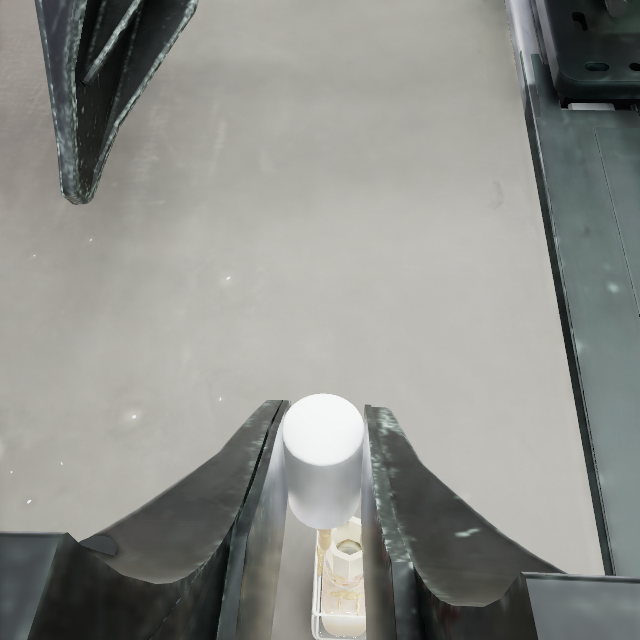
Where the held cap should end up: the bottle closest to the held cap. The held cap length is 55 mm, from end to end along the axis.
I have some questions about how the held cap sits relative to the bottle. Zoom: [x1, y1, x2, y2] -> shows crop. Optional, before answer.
[260, 480, 420, 640]
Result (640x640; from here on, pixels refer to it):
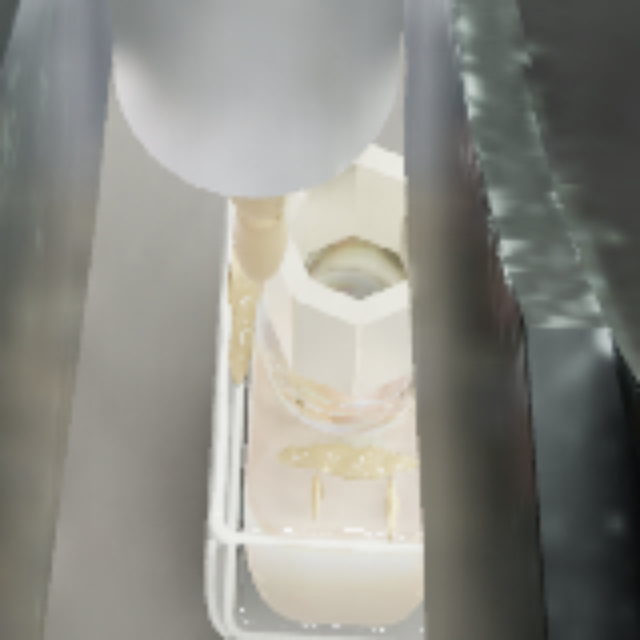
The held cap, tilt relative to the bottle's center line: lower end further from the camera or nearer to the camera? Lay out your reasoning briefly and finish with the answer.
If it were straight, the held cap would be seen about 16° from end-on
It's seen about 22° from end-on
Its tail end leans 22 - 16 = 6° further from the camera, so its lower end points nearer to the camera
=> Nearer
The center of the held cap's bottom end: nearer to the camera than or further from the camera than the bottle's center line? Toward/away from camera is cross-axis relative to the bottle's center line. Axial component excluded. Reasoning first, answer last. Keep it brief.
Lower end at (261, 261), bottle at (357, 230)
Gap along the axis ≈ 1.3 mm
Pushed straight in, it lands at (261, 267)
Its miss has a component of 39.4 px nearer to the camera
Scale that way ≈ 16.64 px/mm
Offset = 39.4 / 16.64 = 2.4 mm
=> Nearer
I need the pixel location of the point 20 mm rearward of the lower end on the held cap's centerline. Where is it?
(258, 119)
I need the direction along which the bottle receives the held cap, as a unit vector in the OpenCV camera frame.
[0.01, 0.55, 0.84]
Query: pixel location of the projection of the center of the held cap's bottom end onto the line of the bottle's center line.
(358, 224)
